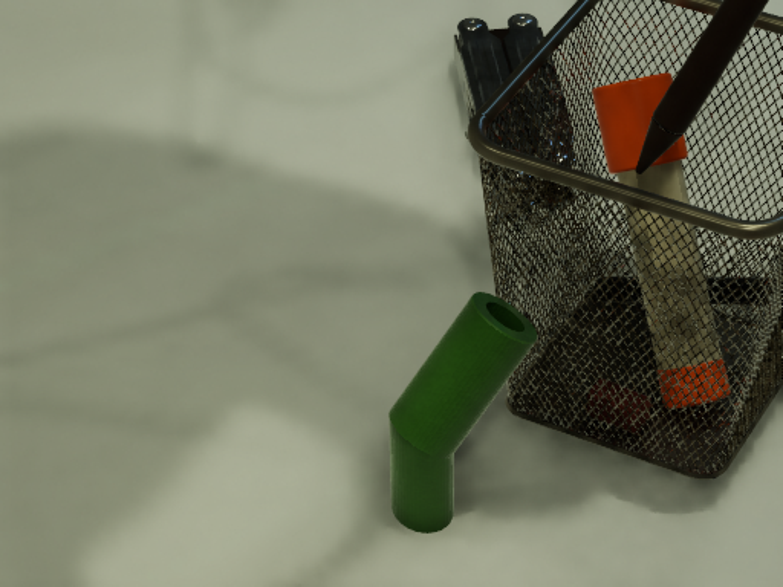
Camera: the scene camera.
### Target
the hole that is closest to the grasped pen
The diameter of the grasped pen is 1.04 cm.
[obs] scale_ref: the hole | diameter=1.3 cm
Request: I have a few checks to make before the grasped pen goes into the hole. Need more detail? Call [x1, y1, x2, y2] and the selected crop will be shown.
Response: [320, 30, 700, 410]
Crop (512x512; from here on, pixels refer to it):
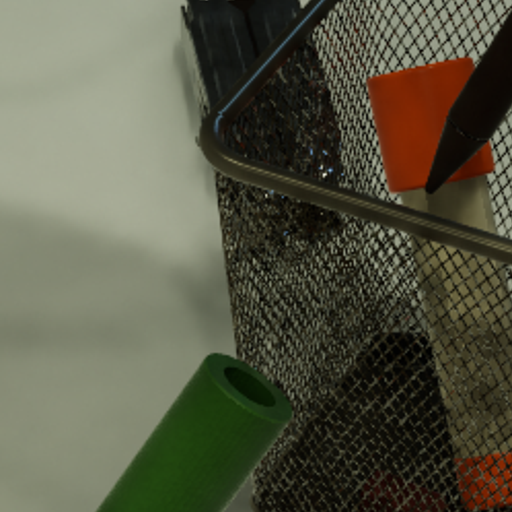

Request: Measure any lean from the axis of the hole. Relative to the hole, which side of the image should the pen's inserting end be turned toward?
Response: Left

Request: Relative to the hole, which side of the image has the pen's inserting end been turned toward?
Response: Right

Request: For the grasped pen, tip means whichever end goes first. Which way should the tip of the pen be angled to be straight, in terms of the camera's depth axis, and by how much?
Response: Toward the camera, 5°

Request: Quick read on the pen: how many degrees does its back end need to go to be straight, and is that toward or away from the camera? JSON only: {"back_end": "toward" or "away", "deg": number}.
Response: {"back_end": "away", "deg": 5}

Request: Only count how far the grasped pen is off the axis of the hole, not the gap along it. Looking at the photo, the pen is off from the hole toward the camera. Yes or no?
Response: No

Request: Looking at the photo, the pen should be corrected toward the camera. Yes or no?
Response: Yes

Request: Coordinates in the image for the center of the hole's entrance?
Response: [249, 386]

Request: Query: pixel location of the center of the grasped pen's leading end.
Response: [428, 191]

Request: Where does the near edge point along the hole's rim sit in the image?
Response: [243, 395]

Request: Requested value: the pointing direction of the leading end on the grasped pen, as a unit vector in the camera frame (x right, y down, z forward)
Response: [-0.46, 0.78, 0.43]

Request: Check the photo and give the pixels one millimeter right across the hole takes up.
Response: 4.8

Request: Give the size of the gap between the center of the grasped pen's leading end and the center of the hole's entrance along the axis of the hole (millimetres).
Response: 56 mm

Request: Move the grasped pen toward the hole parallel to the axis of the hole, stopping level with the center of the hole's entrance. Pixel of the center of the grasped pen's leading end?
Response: [276, 400]

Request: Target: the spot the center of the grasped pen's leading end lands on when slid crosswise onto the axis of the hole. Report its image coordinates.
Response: [401, 176]
